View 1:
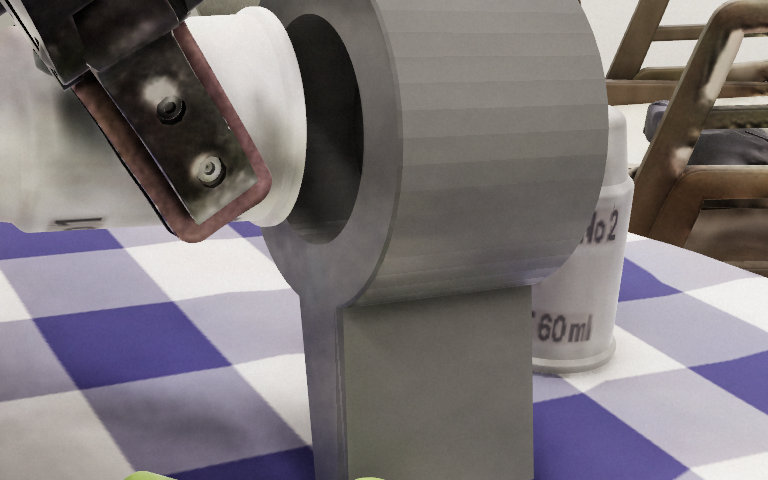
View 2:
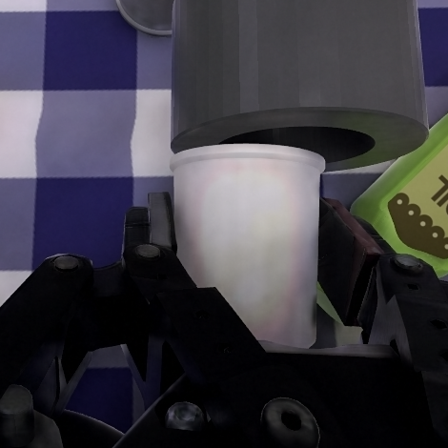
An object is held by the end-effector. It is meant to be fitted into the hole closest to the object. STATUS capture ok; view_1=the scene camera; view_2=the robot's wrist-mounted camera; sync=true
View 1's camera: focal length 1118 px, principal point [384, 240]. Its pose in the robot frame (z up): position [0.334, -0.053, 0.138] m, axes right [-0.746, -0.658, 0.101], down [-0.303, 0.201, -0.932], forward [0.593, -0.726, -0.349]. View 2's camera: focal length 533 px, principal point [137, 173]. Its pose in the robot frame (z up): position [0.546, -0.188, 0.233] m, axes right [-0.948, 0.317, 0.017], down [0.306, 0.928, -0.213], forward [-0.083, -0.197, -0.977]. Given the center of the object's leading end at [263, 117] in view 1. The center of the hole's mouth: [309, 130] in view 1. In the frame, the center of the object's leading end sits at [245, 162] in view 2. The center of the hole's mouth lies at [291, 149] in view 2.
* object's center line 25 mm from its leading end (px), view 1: [146, 123]
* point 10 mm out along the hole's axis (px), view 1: [263, 132]
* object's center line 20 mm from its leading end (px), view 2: [244, 228]
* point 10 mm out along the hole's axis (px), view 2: [292, 181]
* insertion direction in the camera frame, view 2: [0.03, -0.98, 0.21]
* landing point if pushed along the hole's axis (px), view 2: [244, 148]
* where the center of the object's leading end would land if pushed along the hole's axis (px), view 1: [281, 117]
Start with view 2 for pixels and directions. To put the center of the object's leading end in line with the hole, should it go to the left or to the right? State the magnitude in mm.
right, 14 mm
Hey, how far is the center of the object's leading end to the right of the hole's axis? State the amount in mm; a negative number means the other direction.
-14
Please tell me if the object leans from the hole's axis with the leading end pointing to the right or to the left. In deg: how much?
right, 1.4°
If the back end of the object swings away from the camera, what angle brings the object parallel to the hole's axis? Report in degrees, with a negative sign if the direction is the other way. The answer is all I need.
-1.0
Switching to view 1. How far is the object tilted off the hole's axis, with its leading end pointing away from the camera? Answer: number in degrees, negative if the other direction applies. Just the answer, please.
-1.4
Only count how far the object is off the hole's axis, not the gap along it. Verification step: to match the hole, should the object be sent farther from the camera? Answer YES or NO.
NO
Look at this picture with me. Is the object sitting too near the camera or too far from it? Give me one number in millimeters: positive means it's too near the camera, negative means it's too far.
-14 mm
